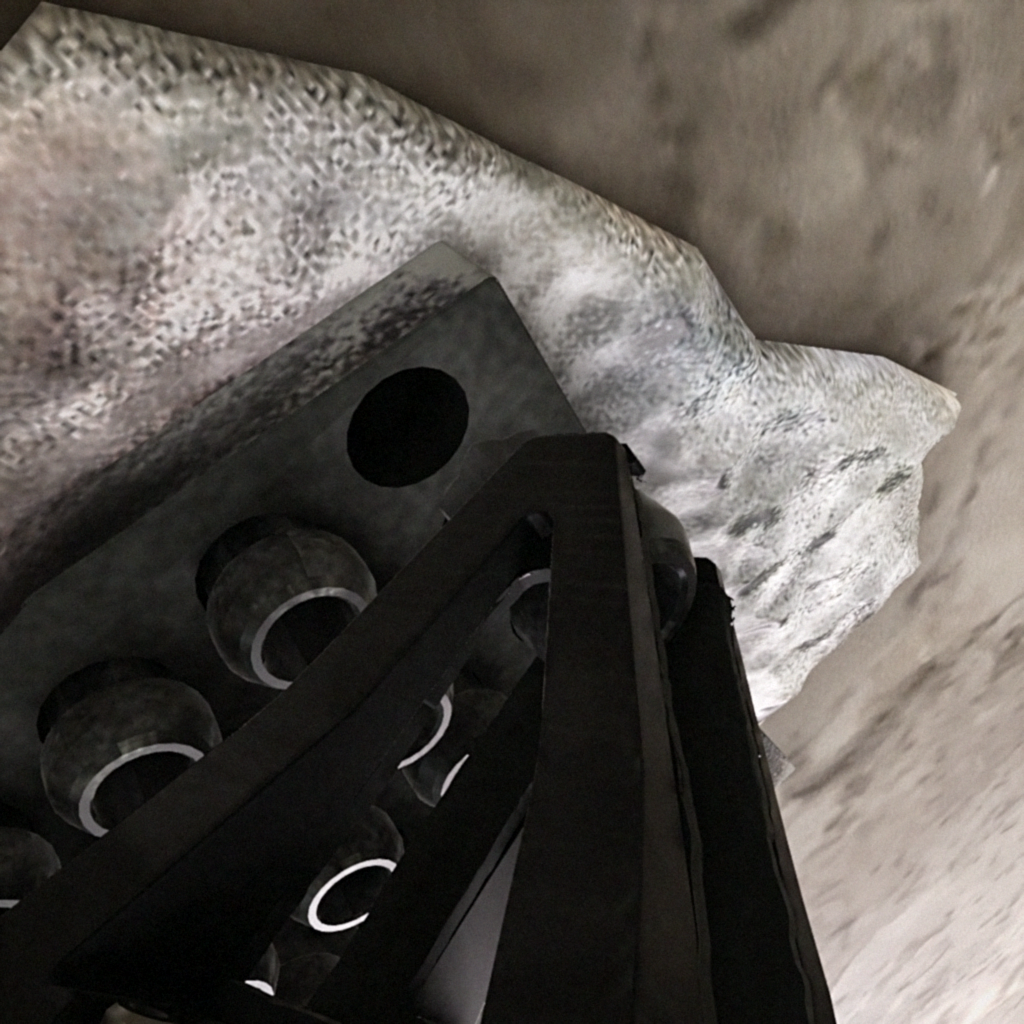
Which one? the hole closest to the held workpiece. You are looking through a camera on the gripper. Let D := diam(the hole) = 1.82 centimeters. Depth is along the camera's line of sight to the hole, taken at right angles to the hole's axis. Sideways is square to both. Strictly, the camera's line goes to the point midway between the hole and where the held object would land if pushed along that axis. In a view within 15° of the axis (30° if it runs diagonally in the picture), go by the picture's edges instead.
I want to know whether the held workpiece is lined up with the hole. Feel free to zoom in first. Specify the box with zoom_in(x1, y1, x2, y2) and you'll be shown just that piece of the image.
zoom_in(210, 240, 570, 600)
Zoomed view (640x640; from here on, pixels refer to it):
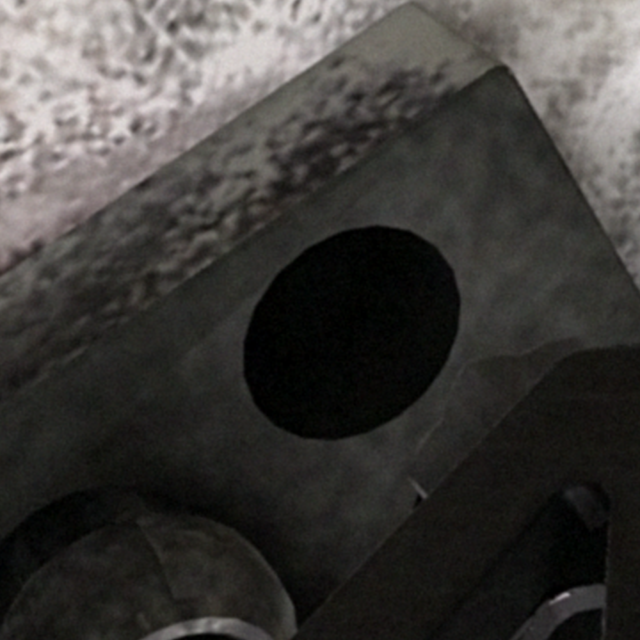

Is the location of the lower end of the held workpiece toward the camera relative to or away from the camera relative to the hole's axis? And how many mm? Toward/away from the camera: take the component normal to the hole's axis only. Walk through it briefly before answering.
Leading end at (511, 439), hole at (354, 335)
Gap along the axis ≈ 17.6 mm
Pushed straight in, it lands at (395, 325)
Its miss has a component of 21.9 px away from the camera
Scale that way ≈ 9.97 px/mm
Offset = 21.9 / 9.97 = 2.2 mm
So: Away, 2.2 mm

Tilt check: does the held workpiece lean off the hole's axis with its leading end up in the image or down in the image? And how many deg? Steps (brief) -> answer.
Leading end at (511, 439)
10 mm back along its center line: (590, 511)
If it were straight, that would be at (587, 514)
The difference has a component of 4.0 px up in the image
At about 14.94 px/mm, that's 4.0 / 14.94 = 0.3 mm
Its back end leans asin(0.3 / 10) = 2° that way, so its leading end points down in the image
So: Down, 2°

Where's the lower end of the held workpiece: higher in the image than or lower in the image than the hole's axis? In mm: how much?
Higher, 2.7 mm

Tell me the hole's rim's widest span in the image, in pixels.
240 px

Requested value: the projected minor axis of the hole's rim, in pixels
186 px

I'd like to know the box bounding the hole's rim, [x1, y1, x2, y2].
[243, 225, 458, 439]

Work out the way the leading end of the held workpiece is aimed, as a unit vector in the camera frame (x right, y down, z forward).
[-0.54, -0.50, 0.67]

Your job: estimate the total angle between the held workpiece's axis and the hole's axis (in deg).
2°
